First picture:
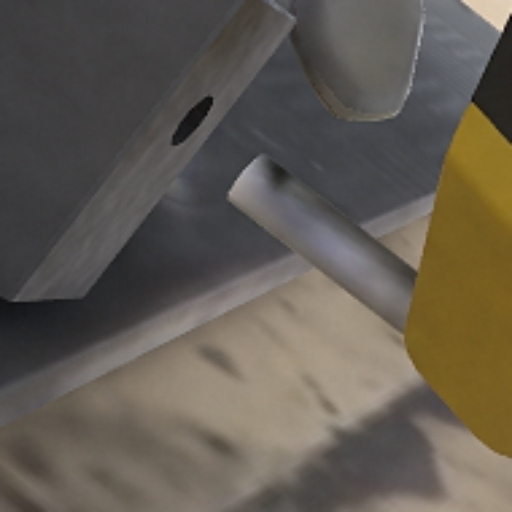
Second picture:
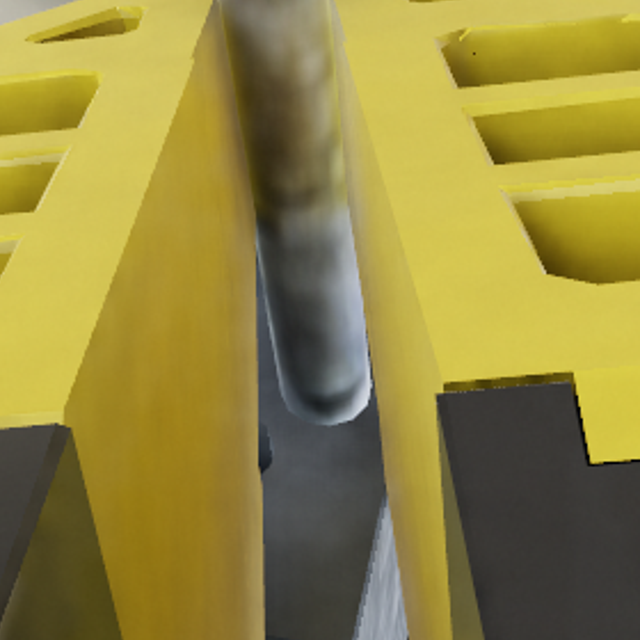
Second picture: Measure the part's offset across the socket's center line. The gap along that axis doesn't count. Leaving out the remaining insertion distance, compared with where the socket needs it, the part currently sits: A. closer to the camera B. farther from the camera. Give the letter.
A

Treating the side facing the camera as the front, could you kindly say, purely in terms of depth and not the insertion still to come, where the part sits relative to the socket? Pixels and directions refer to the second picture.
In front of it

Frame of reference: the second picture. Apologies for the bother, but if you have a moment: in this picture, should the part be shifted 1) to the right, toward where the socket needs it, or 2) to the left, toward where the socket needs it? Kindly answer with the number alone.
2

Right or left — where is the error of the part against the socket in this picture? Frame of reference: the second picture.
Right

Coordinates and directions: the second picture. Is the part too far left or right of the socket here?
right
